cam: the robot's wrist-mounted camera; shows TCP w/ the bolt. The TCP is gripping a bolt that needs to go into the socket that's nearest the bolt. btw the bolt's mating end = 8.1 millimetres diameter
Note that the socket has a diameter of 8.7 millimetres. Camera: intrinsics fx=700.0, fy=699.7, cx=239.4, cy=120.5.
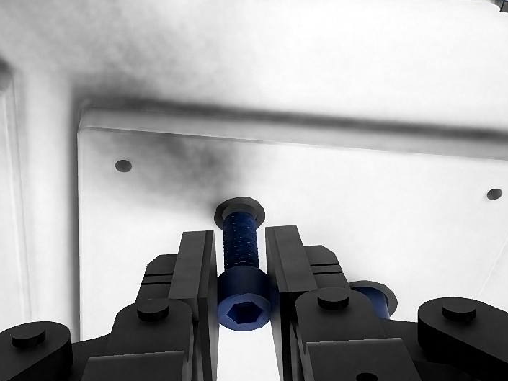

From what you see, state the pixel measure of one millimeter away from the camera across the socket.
2.9
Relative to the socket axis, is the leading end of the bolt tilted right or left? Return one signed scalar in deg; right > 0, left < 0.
-1
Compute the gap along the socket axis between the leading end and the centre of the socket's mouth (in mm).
0 mm
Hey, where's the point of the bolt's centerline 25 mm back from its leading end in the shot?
(243, 300)
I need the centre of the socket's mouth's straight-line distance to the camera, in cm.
17.5 cm
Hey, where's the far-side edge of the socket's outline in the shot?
(240, 228)
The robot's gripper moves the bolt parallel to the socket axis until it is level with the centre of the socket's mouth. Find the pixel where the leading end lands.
(239, 221)
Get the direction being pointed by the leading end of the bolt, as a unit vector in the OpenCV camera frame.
[-0.04, -0.57, 0.82]
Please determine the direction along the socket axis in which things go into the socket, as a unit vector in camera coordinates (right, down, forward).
[-0.03, -0.60, 0.80]
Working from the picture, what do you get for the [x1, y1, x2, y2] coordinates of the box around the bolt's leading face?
[222, 210, 255, 234]
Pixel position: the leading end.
(239, 222)
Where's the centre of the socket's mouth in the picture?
(239, 216)
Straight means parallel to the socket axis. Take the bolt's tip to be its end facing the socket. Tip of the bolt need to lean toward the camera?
Yes
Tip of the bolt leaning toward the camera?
No
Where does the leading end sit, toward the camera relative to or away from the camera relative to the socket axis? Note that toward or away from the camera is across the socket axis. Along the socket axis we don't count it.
away
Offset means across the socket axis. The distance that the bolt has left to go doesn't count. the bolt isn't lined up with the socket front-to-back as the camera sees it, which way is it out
back, away from the camera
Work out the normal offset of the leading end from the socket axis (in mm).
2 mm
